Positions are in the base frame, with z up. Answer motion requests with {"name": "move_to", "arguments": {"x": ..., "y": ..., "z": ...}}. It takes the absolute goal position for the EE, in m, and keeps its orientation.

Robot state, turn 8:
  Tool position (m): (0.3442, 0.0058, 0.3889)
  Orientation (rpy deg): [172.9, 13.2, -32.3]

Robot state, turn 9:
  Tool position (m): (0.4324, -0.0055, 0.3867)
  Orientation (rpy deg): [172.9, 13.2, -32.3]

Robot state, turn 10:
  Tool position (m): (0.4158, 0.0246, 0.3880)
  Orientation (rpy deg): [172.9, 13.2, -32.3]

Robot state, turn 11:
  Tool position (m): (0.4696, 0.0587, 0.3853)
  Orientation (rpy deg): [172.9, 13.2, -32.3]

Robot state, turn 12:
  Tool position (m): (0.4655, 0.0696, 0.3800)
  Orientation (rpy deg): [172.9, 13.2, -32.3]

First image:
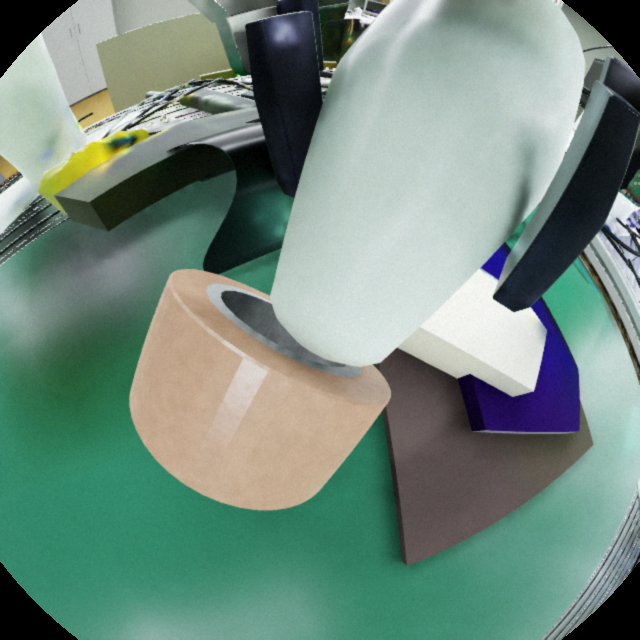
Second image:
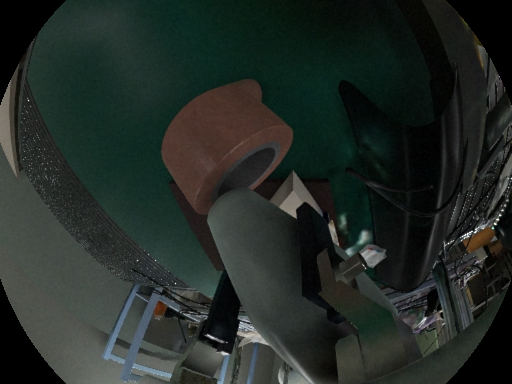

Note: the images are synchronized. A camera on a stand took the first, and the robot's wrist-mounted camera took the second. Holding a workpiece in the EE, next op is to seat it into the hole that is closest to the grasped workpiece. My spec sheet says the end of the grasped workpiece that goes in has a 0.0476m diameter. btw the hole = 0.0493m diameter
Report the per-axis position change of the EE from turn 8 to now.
(0.1213, 0.0638, -0.0089)
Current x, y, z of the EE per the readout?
(0.4655, 0.0696, 0.3800)
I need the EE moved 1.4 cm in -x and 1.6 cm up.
{"name": "move_to", "arguments": {"x": 0.4515, "y": 0.0696, "z": 0.3960}}
